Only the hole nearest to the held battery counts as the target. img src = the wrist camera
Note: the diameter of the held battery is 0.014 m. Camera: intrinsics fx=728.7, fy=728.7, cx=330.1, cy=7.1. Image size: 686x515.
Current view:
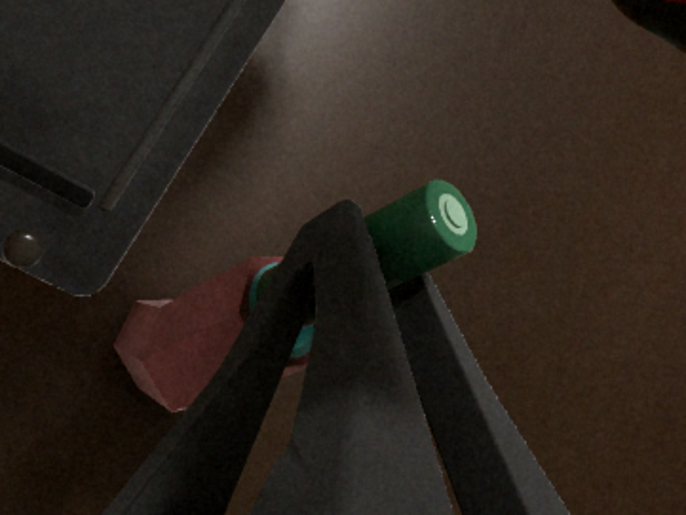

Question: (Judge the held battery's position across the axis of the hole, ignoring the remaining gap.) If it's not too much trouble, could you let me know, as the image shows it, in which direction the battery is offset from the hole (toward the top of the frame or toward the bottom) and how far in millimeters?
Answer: Toward the top of the frame, 2 mm
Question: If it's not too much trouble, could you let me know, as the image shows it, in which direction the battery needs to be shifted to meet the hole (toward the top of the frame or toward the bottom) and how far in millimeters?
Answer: Toward the bottom of the frame, 2 mm
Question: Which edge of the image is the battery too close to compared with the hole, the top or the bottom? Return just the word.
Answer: top
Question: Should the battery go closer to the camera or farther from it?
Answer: Farther
